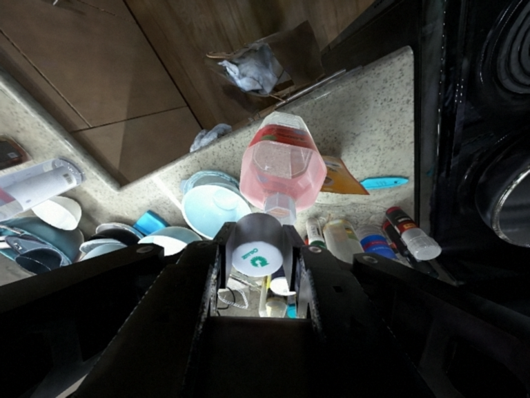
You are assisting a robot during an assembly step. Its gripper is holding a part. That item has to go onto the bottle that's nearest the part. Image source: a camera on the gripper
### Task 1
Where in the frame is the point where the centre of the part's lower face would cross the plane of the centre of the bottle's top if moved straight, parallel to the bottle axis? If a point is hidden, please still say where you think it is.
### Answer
(261, 214)

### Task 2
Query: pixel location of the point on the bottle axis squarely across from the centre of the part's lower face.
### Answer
(277, 239)

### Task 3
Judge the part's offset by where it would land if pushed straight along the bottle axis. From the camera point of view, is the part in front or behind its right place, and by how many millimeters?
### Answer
In front, 4.5 mm

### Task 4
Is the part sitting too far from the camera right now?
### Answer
No

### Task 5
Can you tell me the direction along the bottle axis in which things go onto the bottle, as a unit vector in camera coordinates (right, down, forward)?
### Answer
[0.10, -0.56, 0.82]

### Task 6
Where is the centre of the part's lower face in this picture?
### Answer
(258, 232)

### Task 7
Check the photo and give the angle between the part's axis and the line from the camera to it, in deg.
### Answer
41°

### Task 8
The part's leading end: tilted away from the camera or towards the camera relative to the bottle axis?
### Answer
Away

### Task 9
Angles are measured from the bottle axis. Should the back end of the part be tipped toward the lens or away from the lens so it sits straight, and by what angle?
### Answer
Away from the lens, 4°

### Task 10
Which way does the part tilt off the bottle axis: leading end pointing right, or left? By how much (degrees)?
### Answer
Left, 6°

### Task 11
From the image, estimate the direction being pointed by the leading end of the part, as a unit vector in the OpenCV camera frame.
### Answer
[0.00, -0.50, 0.87]

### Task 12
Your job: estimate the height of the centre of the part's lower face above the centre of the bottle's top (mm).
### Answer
19.4 mm

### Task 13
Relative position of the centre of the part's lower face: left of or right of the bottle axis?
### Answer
Left

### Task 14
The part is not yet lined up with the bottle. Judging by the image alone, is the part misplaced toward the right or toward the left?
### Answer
Toward the left
